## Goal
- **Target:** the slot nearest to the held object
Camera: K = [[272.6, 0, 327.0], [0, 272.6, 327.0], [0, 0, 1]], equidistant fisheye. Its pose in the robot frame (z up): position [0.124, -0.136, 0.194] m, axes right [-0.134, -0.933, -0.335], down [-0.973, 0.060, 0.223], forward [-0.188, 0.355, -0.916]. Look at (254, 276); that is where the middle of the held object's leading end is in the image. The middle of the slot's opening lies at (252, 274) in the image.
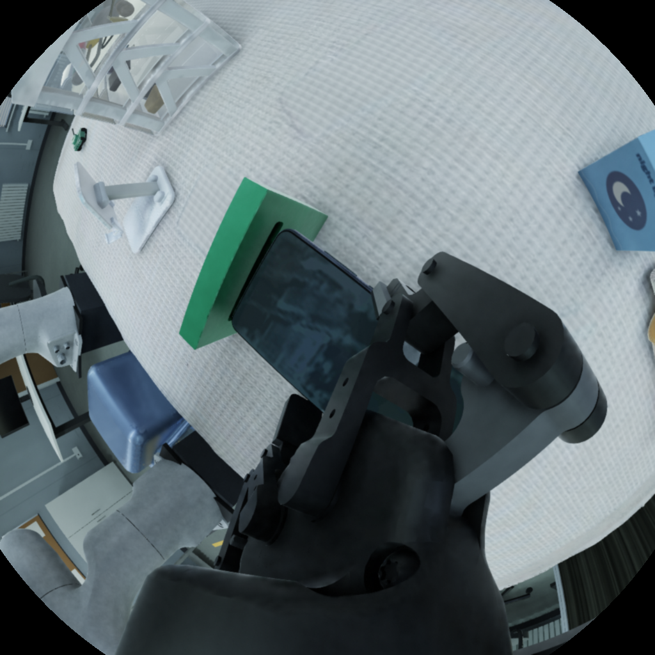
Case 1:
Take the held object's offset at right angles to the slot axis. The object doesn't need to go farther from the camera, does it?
Yes, it does.
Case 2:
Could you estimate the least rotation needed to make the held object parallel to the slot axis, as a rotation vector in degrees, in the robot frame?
[2, -2, 2]
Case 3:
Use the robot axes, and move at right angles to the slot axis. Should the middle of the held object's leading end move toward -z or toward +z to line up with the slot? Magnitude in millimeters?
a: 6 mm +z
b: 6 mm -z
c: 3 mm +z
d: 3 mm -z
b
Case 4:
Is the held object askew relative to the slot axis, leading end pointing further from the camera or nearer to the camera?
further
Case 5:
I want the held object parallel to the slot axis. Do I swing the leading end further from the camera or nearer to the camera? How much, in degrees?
1.9° nearer
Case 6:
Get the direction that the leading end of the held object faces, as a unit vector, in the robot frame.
[0.69, 0.72, -0.05]
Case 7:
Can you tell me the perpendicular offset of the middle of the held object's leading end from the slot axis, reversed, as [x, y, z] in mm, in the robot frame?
[-1.9, 1.6, -6.5]
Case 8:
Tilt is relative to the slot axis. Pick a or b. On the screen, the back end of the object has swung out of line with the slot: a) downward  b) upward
a
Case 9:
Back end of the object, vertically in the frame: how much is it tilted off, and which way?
3.4°, down
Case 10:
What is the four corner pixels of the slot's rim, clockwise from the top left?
(276, 221), (284, 222), (234, 319), (226, 322)
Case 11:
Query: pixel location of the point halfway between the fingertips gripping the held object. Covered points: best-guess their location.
(344, 355)
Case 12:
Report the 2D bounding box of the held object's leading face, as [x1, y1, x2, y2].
[230, 228, 283, 318]
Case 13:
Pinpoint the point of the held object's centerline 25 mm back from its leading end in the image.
(283, 301)
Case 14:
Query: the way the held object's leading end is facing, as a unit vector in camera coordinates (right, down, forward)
[-0.75, -0.64, 0.18]
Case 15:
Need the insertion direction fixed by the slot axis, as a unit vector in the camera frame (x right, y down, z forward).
[-0.79, -0.60, 0.14]
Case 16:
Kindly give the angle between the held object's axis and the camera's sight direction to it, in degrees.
61.3
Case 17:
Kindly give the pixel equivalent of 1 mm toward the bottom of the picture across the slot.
1.6
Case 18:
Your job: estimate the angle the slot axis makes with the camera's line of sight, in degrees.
62.6
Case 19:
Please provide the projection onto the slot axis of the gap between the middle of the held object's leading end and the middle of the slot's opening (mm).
6
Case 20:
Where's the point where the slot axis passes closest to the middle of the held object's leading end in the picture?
(259, 279)
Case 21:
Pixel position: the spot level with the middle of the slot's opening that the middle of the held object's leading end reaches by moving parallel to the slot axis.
(248, 271)
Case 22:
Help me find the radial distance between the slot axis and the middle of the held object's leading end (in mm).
7
